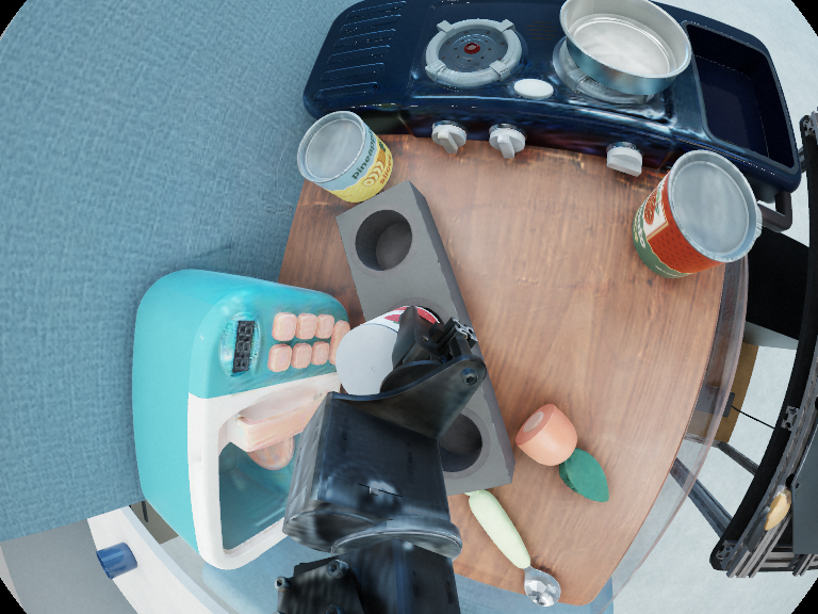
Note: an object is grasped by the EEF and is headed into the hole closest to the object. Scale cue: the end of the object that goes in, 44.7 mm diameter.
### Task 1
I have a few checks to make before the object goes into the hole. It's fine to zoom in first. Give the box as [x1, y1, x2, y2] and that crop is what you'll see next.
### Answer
[360, 250, 520, 410]
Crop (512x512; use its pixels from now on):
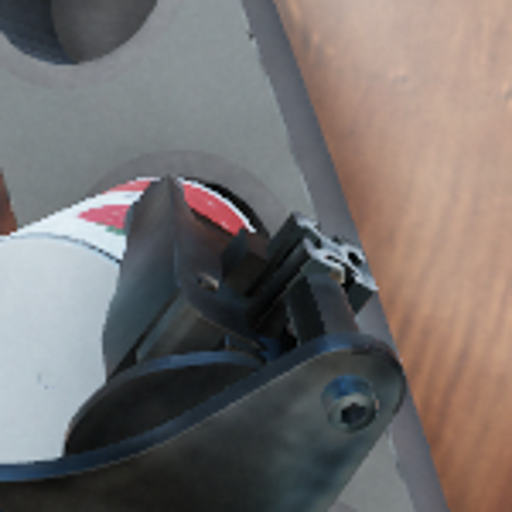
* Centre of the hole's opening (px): [176, 283]
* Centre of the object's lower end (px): [167, 284]
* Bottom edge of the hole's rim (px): [191, 390]
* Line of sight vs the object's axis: 23°
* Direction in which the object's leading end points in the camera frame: [0.32, -0.16, 0.94]
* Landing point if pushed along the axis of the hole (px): [185, 281]
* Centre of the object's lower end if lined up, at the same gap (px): [158, 286]

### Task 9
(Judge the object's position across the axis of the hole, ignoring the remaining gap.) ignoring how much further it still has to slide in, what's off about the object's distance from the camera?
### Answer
it's too close

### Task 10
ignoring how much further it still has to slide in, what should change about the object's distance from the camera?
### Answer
make it farther

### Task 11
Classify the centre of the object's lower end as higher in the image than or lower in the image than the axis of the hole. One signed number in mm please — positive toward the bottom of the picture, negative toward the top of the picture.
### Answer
0
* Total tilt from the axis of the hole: 12°
